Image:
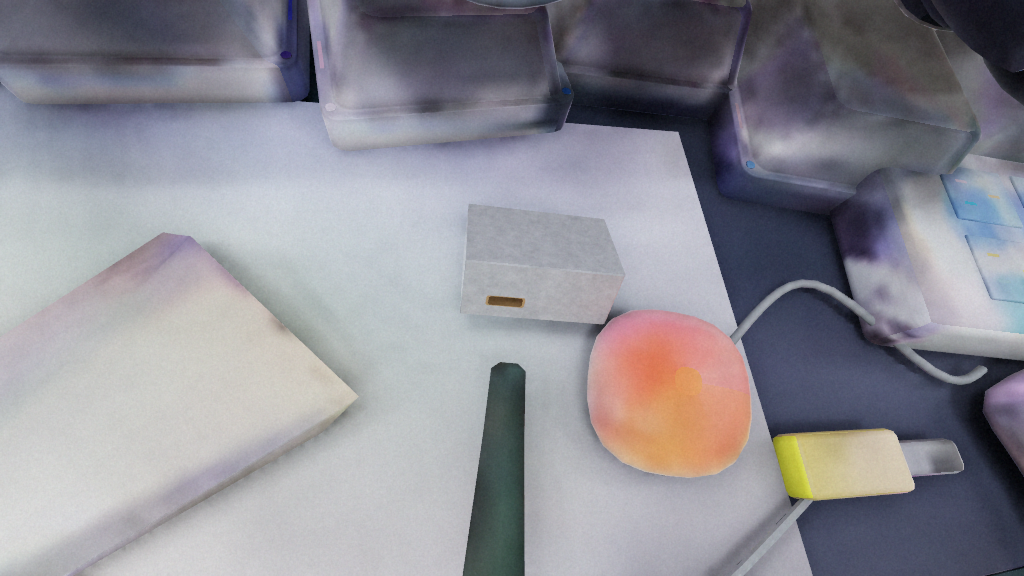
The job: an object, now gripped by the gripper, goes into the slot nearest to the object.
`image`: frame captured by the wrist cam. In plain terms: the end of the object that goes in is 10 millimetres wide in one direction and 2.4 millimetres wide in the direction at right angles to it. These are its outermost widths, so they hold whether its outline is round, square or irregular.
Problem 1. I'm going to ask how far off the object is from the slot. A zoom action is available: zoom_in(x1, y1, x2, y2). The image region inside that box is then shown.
zoom_in(370, 210, 660, 500)
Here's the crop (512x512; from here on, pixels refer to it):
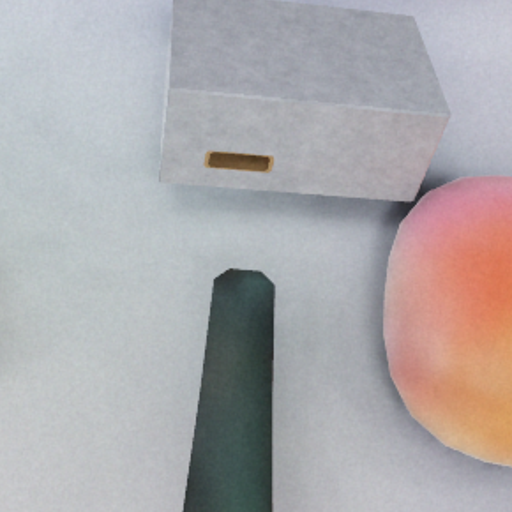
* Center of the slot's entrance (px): (239, 161)
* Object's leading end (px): (244, 274)
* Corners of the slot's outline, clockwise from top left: (210, 151), (270, 156), (267, 171), (207, 166)
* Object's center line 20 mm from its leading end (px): (238, 367)
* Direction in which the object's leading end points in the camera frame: [0.04, -0.51, 0.86]
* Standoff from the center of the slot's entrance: 27.4 mm
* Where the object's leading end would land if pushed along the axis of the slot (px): (238, 160)
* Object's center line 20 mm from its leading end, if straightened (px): (250, 383)
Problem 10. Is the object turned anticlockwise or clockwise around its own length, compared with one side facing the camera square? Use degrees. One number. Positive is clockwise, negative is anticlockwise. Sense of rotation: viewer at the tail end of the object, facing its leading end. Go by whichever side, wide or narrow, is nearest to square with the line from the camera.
1.6
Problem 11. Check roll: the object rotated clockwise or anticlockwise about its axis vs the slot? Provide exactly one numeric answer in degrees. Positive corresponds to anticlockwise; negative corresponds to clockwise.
4.0
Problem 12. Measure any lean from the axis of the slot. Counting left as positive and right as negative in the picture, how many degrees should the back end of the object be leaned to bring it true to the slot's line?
-4.7°
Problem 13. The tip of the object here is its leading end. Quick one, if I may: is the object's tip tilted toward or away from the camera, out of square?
Away
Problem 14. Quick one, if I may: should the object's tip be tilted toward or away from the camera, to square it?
Toward
